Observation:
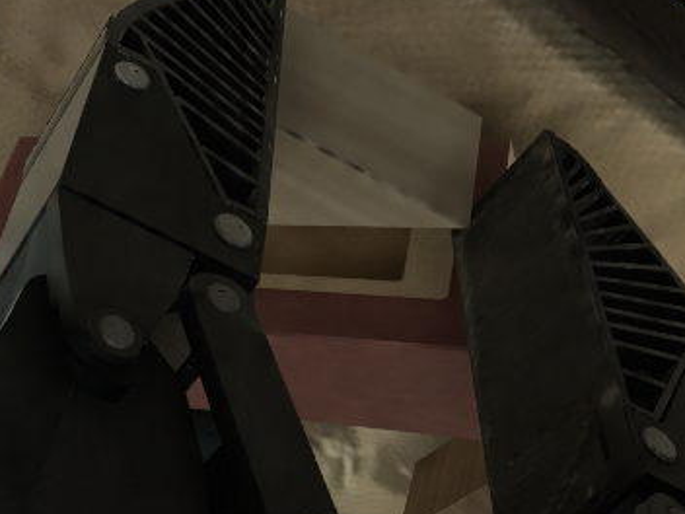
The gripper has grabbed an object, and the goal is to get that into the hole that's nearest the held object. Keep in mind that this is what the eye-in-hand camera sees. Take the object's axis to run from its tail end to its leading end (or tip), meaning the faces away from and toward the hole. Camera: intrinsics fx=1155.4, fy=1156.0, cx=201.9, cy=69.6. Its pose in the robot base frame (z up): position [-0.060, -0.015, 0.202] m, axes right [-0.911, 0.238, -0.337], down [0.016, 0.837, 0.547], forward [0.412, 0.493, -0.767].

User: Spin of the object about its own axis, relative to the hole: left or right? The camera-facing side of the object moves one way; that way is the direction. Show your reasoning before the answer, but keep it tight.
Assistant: Across its leading end, its midline runs from (98,171) to (475,171)
Matched to the hole, that would run from (100,166) to (475,176)
So it's rolled about 2° right
=> Right
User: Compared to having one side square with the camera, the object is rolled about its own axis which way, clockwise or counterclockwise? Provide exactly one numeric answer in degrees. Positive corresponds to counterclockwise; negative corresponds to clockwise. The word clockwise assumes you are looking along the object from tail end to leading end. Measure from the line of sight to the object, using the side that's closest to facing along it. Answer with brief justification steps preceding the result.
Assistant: Across its leading end, its midline runs from (98,171) to (475,171)
Square to the camera, that would run from (90,244) to (460,97)
So it's rolled about 29° clockwise
=> -29
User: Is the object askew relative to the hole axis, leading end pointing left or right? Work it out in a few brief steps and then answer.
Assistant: Leading end at (274,171)
10 mm back along its center line: (259,134)
If it were straight, that would be at (258,135)
The difference has a component of 1.7 px right
At about 5.8 px/mm, that's 1.7 / 5.8 = 0.3 mm
Its tail end leans asin(0.3 / 10) = 2° that way, so its leading end points left
=> Left
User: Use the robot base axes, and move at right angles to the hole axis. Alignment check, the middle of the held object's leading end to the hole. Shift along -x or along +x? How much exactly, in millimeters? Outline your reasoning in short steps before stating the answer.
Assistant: Move right ≈ -10.3 mm, along [-0.83, -0.14, -0.55]
Move to the far side ≈ 18.0 mm, along [0.56, -0.21, -0.80]
x: -10.3 × -0.83 + 18.0 × 0.56 = 18.6 mm
=> 18.6 mm +x
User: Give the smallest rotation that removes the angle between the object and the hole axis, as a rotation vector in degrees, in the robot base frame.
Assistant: [-2, 0, 1]
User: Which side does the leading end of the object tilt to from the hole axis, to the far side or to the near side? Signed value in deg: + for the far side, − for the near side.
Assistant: -1
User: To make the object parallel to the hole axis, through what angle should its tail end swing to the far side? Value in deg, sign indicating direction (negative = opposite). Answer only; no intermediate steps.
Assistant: -1
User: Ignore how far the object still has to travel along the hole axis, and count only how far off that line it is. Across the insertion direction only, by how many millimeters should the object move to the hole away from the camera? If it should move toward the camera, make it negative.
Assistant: +18.0 mm
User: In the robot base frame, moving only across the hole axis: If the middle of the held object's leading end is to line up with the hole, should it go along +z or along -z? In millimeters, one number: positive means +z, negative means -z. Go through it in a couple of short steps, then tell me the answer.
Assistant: Move right ≈ -10.3 mm, along [-0.83, -0.14, -0.55]
Move to the far side ≈ 18.0 mm, along [0.56, -0.21, -0.80]
z: -10.3 × -0.55 + 18.0 × -0.8 = -8.7 mm
=> -8.7
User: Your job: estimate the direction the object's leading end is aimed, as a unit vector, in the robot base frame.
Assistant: [0.01, 0.98, -0.22]
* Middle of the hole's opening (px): (235,214)
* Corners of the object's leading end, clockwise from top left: (116,123), (482,117), (469,229), (78,222)
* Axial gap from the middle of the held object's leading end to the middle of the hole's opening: 27.1 mm
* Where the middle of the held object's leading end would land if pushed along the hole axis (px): (313,256)
